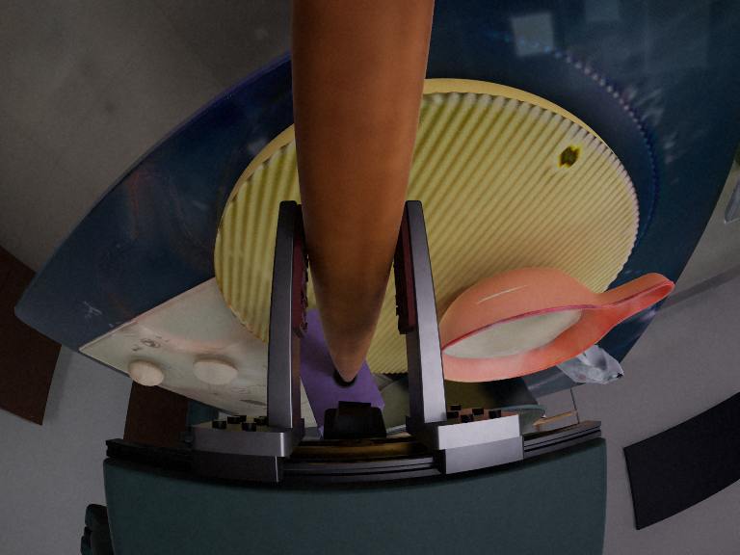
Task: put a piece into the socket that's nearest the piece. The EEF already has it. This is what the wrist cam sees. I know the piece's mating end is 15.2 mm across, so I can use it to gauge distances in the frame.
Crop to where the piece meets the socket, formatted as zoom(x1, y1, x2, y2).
zoom(310, 330, 410, 430)
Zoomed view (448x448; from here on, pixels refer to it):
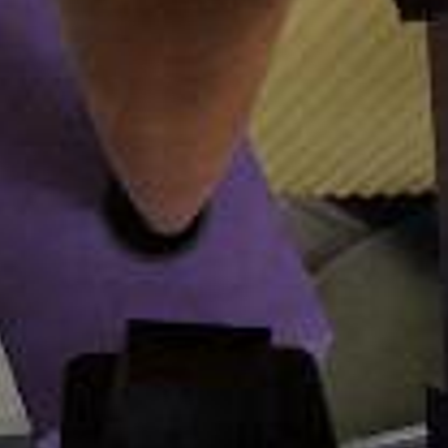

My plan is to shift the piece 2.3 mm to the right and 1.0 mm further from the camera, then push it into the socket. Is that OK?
No. That move goes the wrong way. Swing the piece's tail end 4° further from the camera, pivoting on its leading end. Move the piece 2.3 mm to the left and 1.0 mm further from the camera. Then slide it straight in.
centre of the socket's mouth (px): [154, 210]
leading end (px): [168, 214]
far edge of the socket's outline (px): [154, 166]
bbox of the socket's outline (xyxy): [107, 166, 202, 255]
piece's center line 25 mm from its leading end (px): [168, 176]
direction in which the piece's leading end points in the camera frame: [-0.07, 0.51, 0.85]
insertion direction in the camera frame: [-0.06, 0.58, 0.81]
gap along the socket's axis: 0.7 mm
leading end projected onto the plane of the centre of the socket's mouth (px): [168, 215]
